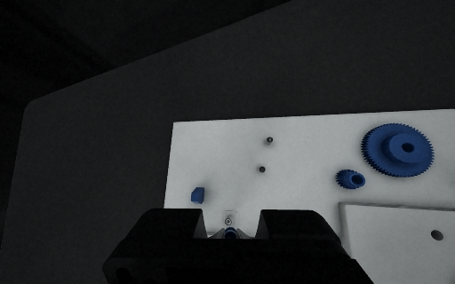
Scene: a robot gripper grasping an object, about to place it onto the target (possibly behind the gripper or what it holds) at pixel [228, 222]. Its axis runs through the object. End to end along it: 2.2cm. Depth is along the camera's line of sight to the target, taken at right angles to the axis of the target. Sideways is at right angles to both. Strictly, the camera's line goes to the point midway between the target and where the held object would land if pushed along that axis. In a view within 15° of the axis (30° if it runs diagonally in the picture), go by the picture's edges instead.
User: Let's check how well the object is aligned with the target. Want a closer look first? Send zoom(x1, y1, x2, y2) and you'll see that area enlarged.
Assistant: zoom(160, 180, 260, 280)
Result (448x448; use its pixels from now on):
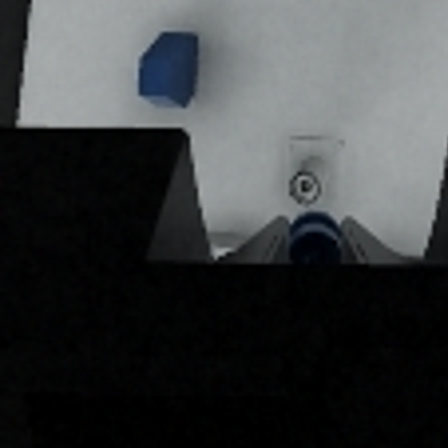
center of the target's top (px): (304, 188)
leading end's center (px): (314, 244)
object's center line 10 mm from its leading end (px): (314, 258)
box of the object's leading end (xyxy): [284, 210, 345, 280]
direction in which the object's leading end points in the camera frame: [0.03, 0.31, 0.95]
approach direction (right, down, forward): [0.20, 0.21, 0.96]
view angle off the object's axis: 14.9°
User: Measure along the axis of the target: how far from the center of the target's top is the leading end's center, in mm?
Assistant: Can't tell exactly at this size: roughly 15 to 36 mm. A closer look would settle it.
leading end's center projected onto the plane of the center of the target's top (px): (329, 211)
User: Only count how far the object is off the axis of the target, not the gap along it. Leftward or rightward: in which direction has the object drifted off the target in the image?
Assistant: Rightward
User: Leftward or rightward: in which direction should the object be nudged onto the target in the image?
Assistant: Leftward
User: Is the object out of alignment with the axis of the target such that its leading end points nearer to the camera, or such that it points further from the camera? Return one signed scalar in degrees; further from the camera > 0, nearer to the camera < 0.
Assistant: 9.8
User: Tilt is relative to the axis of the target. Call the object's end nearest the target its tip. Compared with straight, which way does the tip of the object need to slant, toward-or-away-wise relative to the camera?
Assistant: Toward the camera
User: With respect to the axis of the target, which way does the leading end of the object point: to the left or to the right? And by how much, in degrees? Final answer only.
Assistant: 5.9° left
